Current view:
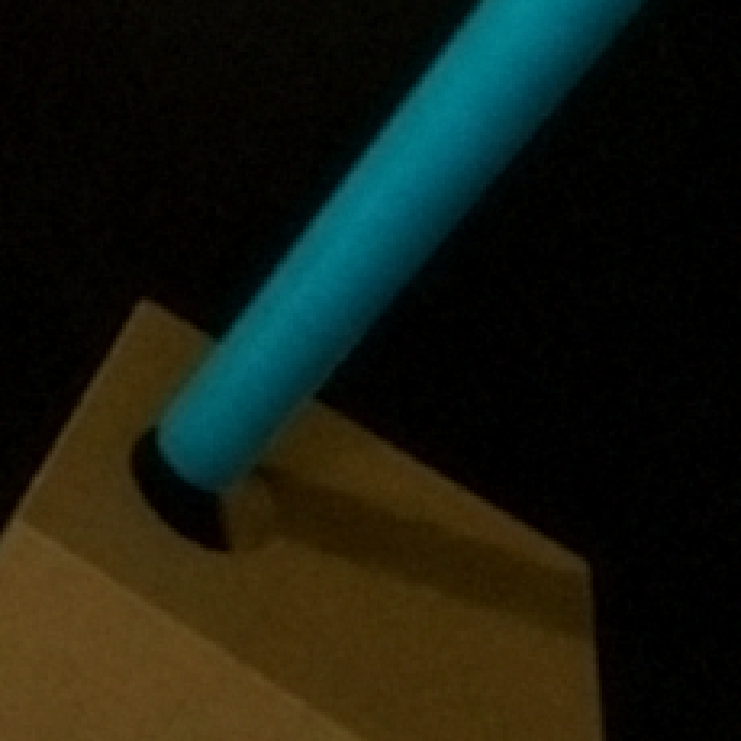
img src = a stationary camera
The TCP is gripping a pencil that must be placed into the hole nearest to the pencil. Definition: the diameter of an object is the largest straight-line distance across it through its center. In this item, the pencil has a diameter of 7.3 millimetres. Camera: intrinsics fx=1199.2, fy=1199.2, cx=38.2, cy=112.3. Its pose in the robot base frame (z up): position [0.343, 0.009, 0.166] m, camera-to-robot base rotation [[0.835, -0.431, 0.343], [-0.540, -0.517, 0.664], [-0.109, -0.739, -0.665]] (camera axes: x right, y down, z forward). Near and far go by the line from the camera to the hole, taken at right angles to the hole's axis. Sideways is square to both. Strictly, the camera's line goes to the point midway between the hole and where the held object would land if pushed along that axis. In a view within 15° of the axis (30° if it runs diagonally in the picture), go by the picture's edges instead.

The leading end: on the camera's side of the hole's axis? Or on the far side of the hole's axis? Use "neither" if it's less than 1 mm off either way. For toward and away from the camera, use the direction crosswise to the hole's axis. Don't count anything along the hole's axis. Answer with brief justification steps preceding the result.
Leading end at x=194, y=457, hole at x=202, y=486
Gap along the axis ≈ 1.4 mm
Pushed straight in, it lands at x=186, y=469
Its miss has a component of 4.3 px away from the camera
Scale that way ≈ 8.02 px/mm
Offset = 4.3 / 8.02 = 0.5 mm
=> neither
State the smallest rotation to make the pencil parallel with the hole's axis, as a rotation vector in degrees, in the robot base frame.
[-4, -2, 2]
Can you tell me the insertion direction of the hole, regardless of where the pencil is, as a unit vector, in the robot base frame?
[-0.51, 0.09, -0.85]
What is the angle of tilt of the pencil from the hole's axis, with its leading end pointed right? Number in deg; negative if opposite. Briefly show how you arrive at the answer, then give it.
Leading end at x=194, y=457
30 mm back along its center line: x=424, y=170
If it were straight, that would be at x=394, y=150
The difference has a component of 36.1 px right
At about 15.79 px/mm, that's 36.1 / 15.79 = 2.3 mm
Its rear end leans asin(2.3 / 30) = 4° that way, so its leading end points left
=> -4
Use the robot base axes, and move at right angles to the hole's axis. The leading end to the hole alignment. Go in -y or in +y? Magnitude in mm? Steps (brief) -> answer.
Move right ≈ 1.7 mm, along [0.35, -0.89, -0.30]
Move away from the camera ≈ -0.5 mm, along [0.78, 0.46, -0.42]
y: 1.7 × -0.89 + -0.5 × 0.46 = -1.7 mm
=> 1.7 mm -y
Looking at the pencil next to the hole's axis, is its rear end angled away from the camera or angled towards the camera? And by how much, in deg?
0°
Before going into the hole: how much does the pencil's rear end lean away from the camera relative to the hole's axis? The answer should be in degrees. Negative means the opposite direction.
0
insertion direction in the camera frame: [-0.38, 0.81, 0.45]
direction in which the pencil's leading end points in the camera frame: [-0.44, 0.76, 0.47]
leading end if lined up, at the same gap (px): x=210, y=474
